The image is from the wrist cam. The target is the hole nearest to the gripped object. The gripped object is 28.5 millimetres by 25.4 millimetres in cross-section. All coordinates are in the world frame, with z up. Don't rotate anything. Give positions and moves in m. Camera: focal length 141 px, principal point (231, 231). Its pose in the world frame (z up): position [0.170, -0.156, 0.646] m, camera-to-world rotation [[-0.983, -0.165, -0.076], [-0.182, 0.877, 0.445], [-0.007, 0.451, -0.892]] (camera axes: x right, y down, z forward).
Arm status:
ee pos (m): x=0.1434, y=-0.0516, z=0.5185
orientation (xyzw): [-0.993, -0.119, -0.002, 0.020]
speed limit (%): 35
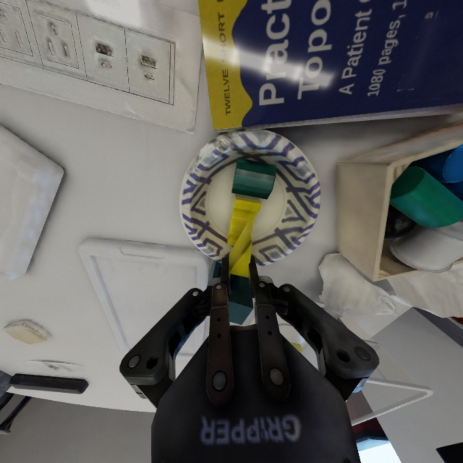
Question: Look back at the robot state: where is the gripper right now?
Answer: x=0.1434, y=-0.0516, z=0.5185
